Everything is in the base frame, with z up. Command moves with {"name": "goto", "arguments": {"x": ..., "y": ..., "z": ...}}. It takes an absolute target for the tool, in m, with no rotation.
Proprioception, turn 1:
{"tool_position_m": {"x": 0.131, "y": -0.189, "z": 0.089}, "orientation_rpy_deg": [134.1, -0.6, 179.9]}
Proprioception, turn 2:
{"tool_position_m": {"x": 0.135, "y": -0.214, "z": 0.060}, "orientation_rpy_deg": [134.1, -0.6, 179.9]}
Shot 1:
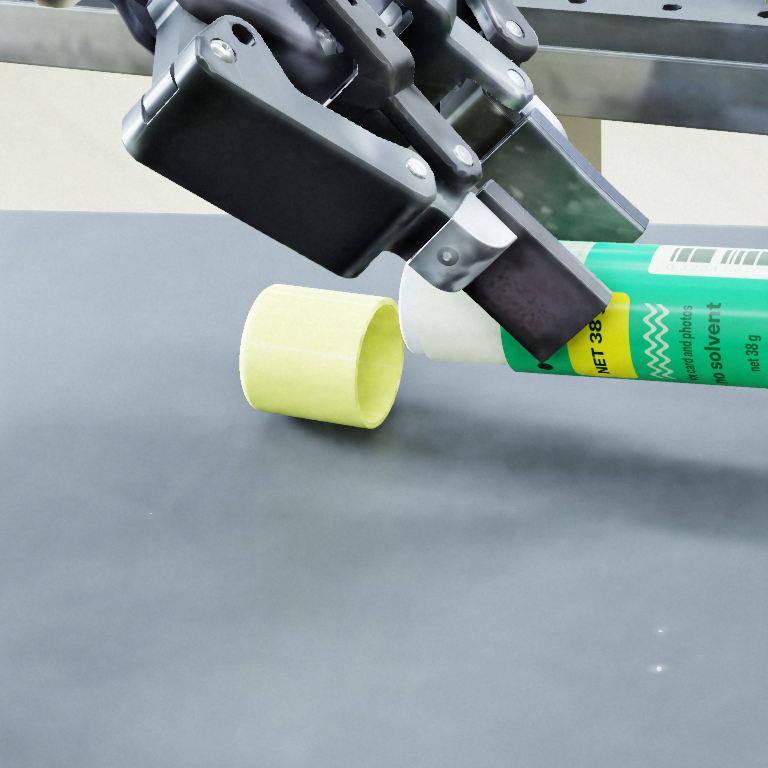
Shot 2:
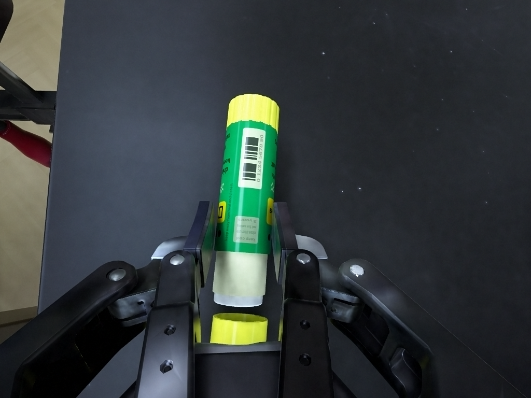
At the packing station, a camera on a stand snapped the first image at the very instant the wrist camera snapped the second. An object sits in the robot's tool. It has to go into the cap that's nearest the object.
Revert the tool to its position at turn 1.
{"name": "goto", "arguments": {"x": 0.131, "y": -0.189, "z": 0.089}}

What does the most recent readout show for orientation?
[134.1, -0.6, 179.9]
